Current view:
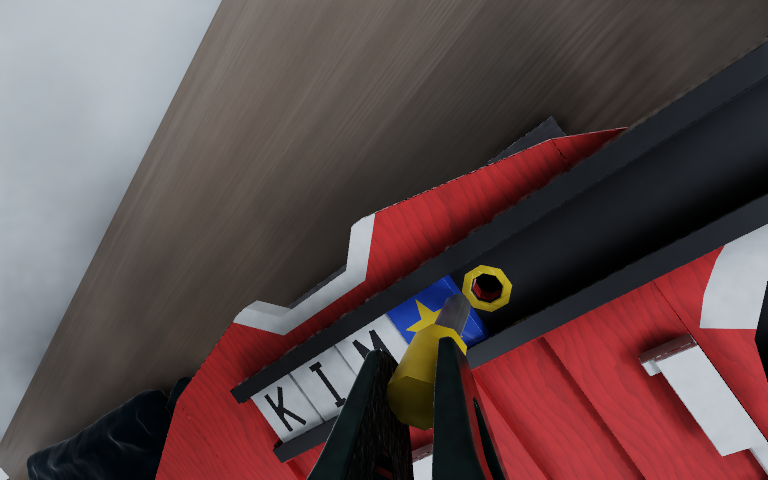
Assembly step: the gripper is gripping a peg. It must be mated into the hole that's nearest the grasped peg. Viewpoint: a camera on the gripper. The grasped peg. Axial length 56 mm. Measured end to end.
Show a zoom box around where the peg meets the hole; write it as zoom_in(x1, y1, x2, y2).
zoom_in(380, 220, 520, 360)
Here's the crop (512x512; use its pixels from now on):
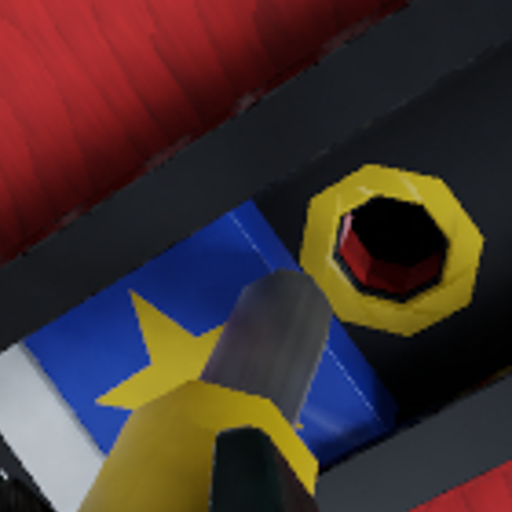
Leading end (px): (291, 300)
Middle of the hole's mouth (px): (389, 250)
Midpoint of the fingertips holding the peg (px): (135, 483)
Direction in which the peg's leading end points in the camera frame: [0.36, -0.34, 0.87]
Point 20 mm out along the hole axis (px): (363, 324)
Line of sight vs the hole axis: 21.4 deg
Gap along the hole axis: 11.2 mm
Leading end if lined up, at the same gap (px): (375, 289)
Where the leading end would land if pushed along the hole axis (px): (309, 261)

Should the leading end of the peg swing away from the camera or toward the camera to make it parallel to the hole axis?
Away

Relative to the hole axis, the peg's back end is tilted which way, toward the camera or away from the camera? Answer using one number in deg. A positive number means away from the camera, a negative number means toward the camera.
+6.3

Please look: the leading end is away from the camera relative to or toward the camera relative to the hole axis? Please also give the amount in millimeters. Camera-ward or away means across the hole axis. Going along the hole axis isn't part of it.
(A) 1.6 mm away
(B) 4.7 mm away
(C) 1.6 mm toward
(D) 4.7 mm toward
B
